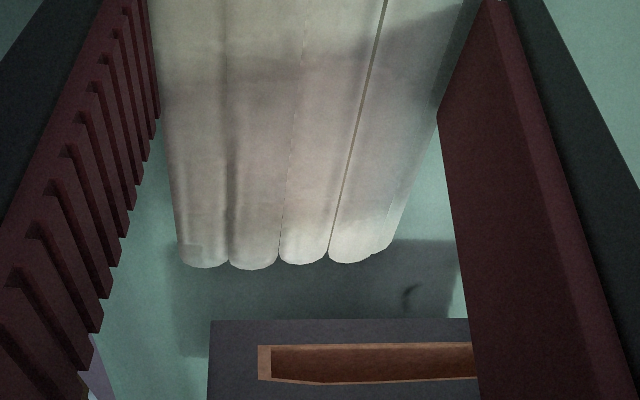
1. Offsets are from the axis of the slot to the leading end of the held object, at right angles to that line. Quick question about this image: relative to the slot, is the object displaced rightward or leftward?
It's displaced leftward.
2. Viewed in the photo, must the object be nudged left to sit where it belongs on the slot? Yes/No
No
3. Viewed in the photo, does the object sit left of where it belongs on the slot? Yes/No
Yes
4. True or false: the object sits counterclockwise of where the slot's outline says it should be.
True.
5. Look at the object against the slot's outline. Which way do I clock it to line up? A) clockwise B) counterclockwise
A
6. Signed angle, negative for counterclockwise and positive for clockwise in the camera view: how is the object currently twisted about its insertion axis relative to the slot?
-3°
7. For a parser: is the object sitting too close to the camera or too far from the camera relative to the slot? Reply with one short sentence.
It is too far from the camera.
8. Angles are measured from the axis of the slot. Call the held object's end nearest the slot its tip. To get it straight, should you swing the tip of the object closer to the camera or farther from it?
closer
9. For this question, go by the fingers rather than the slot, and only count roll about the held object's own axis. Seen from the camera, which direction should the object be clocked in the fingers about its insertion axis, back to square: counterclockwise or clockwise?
clockwise
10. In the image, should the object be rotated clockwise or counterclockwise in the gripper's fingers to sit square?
clockwise
